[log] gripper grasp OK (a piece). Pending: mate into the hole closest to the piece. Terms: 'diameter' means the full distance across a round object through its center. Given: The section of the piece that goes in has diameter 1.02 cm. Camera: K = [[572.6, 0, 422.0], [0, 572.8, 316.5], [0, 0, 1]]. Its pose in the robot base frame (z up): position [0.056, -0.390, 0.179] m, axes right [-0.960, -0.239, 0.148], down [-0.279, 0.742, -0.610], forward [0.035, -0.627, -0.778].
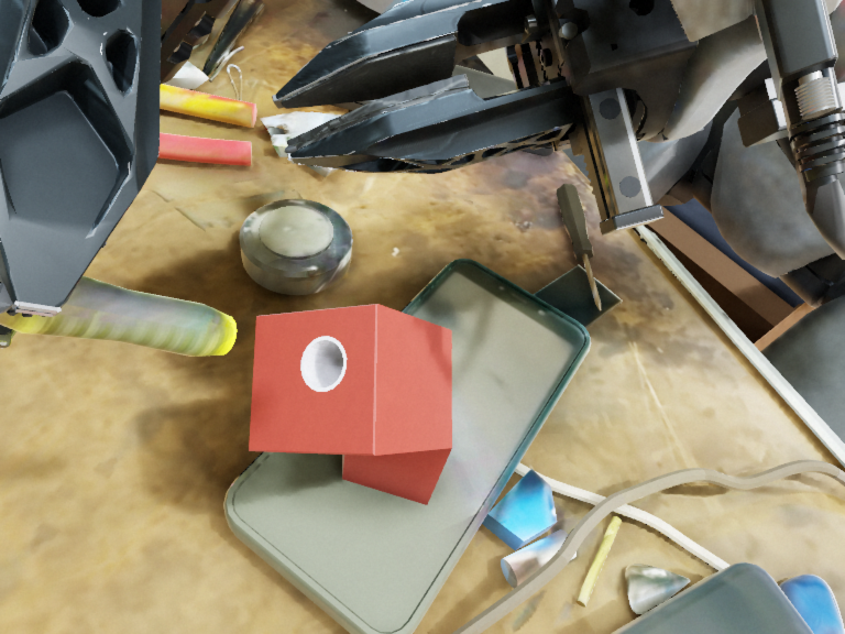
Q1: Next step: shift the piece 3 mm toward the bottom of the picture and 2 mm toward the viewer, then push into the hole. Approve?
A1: Not yet. Tilt the piece's back end 11 degrees toward the viewer, pivoting on its leading end. Then make that move, and slide it straight in.
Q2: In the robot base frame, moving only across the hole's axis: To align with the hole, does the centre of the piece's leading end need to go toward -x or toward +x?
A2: -x
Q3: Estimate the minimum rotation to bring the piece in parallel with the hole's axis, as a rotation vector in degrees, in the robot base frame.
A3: [0, -9, 6]
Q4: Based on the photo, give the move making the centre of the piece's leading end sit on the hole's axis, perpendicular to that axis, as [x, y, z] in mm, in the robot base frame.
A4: [-2.0, 2.5, -0.6]
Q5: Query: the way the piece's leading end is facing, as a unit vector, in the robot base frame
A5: [-0.60, -0.48, -0.63]
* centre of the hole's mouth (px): (323, 363)
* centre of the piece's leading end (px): (224, 335)
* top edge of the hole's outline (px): (327, 339)
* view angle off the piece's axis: 57 degrees
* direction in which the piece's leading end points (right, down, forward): [0.60, 0.19, 0.78]
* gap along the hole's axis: 31 mm
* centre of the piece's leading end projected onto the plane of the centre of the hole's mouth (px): (319, 352)
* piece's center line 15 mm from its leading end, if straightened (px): (161, 323)
